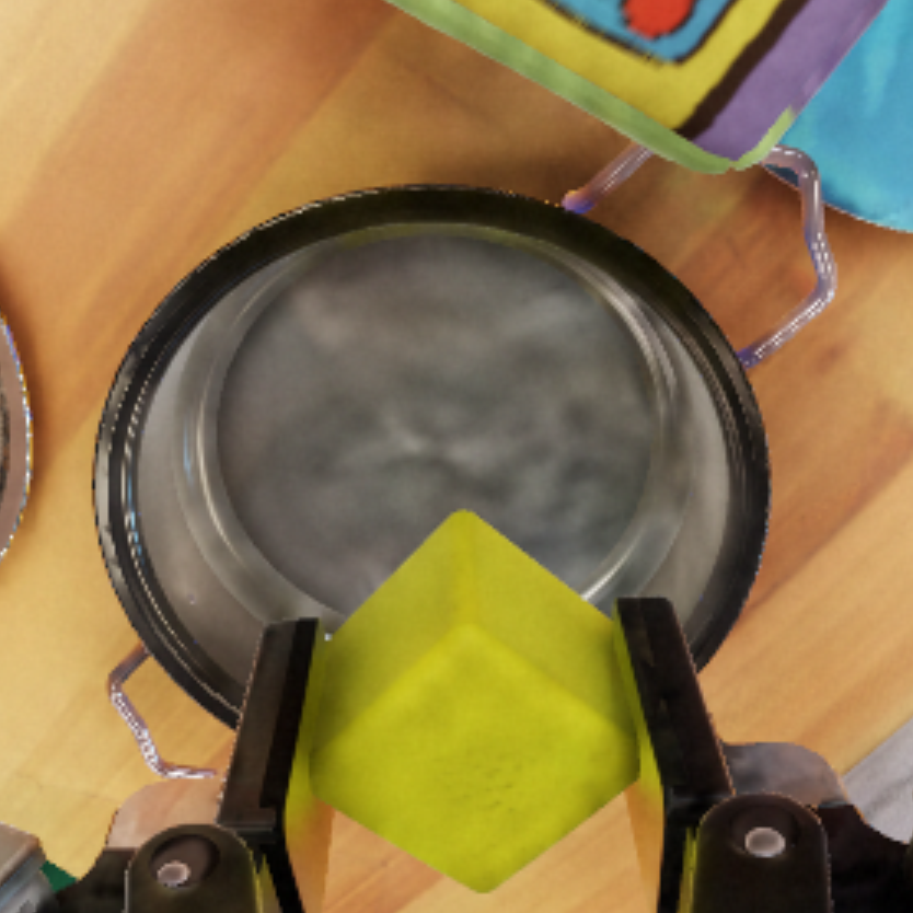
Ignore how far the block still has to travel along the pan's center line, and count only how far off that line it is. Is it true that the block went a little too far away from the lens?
Yes

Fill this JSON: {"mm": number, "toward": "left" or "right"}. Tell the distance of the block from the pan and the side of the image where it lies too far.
{"mm": 6, "toward": "right"}

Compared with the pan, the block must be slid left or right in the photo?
Left

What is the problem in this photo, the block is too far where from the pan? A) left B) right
B
